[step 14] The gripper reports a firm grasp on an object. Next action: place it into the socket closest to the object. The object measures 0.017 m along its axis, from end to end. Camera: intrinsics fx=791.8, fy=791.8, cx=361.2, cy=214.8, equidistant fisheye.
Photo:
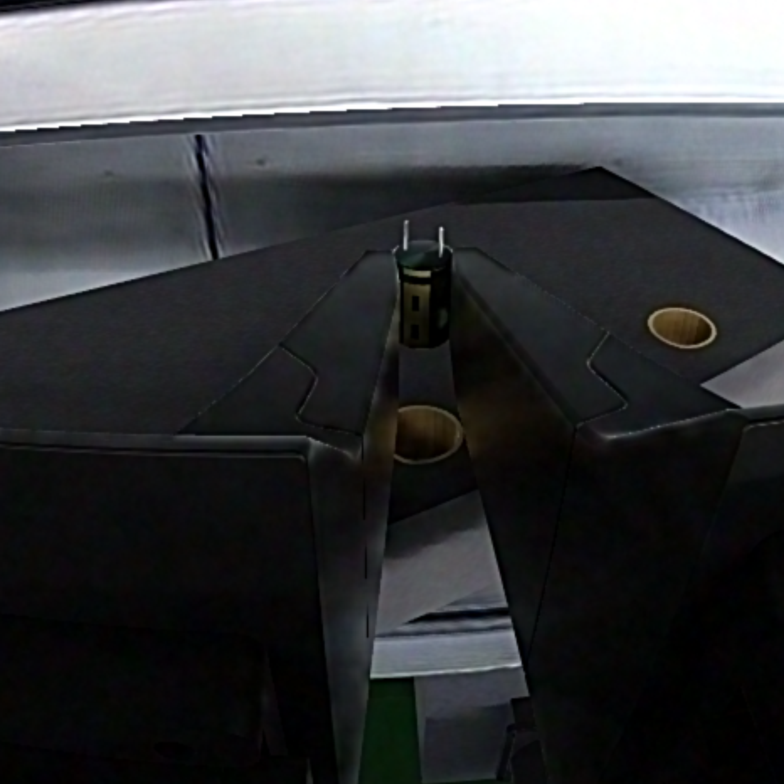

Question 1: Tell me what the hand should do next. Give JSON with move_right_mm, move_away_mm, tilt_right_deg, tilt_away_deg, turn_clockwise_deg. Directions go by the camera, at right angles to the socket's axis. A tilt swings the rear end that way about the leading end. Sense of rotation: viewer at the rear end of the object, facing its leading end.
{"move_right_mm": 0.0, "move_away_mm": -4.5, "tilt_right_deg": 0, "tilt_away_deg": 0, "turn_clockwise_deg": 0}
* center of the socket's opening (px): (419,433)
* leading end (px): (421,334)
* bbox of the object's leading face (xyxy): [392, 318, 450, 351]
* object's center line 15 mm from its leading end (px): (423,241)
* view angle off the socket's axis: 48.3°
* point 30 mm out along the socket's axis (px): (422,256)
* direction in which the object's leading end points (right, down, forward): [0.02, 0.90, 0.43]
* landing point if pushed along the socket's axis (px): (420,414)
